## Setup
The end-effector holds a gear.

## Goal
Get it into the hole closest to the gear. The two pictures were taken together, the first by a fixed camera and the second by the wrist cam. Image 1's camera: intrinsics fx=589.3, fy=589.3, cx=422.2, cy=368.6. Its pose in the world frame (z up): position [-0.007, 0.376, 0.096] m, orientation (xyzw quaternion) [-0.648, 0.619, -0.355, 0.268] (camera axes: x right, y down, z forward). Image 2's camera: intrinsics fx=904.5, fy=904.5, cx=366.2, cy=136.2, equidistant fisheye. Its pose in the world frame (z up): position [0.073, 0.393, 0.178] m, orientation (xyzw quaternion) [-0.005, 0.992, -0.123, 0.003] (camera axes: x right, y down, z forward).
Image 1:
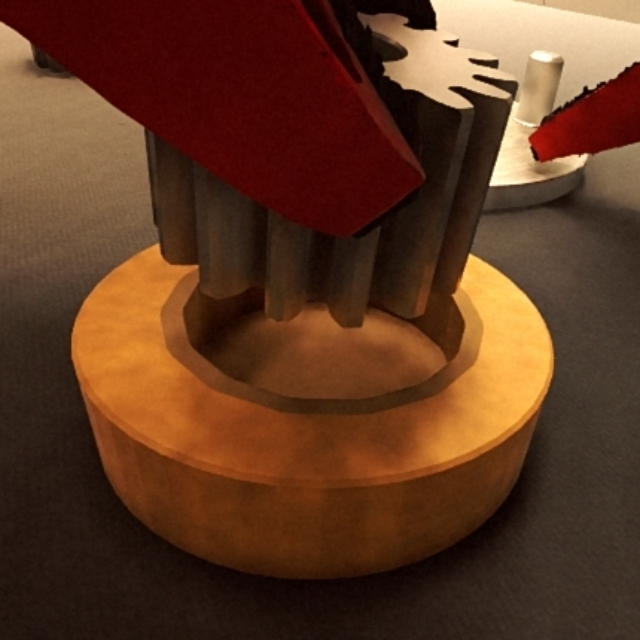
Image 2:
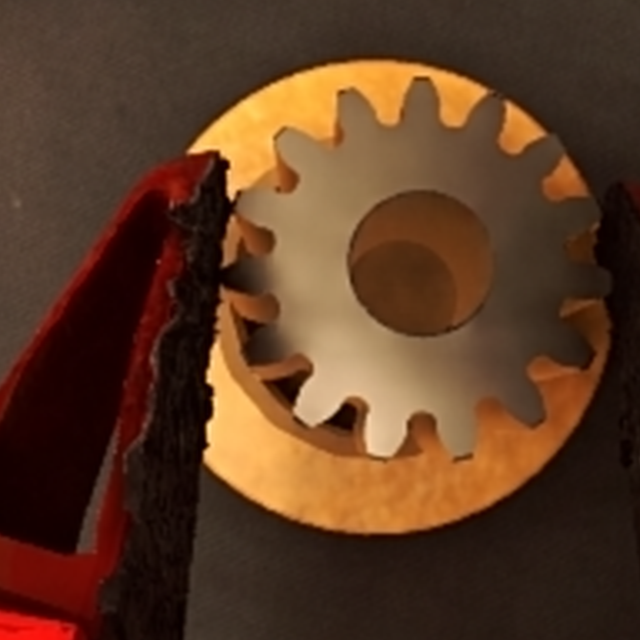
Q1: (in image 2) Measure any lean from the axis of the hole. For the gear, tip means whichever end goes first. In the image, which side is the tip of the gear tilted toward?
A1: Left
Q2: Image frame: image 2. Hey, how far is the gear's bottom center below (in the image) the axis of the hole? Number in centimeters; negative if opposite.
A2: 0.2
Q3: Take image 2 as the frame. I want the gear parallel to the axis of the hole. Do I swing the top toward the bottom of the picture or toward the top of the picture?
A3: Down
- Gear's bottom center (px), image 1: [319, 236]
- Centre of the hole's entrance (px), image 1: [329, 309]
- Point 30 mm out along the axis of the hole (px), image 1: [337, 111]
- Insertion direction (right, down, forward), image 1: [-0.13, 0.79, 0.60]
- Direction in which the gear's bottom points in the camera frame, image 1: [-0.20, 0.74, 0.64]
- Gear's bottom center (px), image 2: [400, 296]
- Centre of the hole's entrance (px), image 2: [376, 292]
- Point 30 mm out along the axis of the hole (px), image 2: [378, 273]
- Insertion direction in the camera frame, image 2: [0.01, 0.24, 0.97]
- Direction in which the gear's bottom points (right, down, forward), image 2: [-0.06, 0.31, 0.95]
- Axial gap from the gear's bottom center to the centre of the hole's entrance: 1.4 cm
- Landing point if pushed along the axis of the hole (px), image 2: [397, 303]
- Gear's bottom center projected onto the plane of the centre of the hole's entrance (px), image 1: [317, 319]
